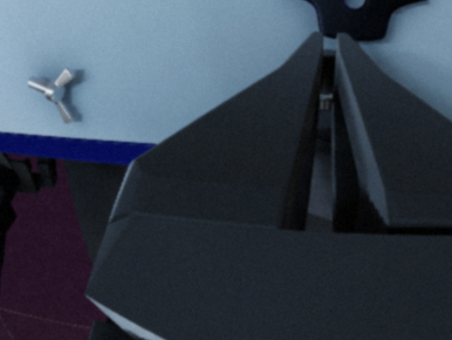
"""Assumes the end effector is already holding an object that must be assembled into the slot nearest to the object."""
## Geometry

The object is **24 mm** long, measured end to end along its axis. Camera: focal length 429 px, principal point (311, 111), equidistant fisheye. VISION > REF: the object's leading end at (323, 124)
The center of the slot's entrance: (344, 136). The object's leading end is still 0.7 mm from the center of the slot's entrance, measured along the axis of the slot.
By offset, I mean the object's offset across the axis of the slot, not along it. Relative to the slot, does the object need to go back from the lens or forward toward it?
Forward toward the lens, 4 mm.
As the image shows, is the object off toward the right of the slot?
No
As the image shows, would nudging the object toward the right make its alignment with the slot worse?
No
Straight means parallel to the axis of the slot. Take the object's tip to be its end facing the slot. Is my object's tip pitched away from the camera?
No.
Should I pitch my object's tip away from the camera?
Yes.
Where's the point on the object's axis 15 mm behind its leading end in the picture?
(326, 81)
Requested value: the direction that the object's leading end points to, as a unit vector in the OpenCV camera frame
[-0.04, 0.82, 0.57]
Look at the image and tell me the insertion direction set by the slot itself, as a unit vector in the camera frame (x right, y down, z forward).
[-0.03, 0.79, 0.61]
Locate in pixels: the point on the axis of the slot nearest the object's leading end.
(344, 134)
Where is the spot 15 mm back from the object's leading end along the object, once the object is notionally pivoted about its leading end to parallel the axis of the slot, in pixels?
(326, 82)
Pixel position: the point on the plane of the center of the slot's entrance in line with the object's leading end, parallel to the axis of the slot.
(323, 126)
